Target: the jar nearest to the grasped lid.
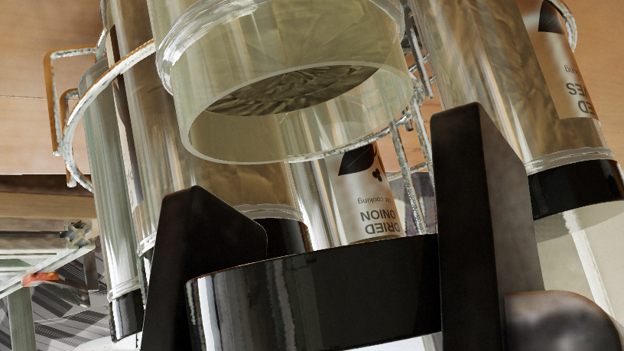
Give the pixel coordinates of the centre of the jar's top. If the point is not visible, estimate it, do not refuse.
[299, 119]
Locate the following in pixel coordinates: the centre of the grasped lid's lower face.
[333, 260]
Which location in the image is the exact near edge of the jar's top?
[287, 67]
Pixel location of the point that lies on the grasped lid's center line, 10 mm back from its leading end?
[344, 326]
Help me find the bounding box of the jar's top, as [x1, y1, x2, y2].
[181, 61, 412, 164]
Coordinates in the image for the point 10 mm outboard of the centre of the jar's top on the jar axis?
[312, 174]
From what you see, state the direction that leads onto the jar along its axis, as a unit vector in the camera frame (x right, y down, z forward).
[-0.24, -0.93, 0.29]
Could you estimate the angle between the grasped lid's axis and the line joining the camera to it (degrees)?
86 degrees
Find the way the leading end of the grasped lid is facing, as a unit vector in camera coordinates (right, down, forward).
[-0.17, -0.97, 0.19]
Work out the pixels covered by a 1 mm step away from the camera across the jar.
2.2
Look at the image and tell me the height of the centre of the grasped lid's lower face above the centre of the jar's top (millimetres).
26 mm
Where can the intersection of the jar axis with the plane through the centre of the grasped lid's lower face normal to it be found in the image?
[335, 265]
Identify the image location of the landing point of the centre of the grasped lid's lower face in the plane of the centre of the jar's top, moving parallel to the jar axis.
[296, 108]
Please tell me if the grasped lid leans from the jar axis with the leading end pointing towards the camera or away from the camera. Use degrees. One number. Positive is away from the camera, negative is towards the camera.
-6
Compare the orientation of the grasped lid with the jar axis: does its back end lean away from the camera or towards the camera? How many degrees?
away, 6 degrees
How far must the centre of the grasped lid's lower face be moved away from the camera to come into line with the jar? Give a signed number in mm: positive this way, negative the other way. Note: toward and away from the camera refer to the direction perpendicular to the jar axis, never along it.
5
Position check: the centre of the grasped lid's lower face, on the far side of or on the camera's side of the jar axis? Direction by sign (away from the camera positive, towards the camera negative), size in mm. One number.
-5
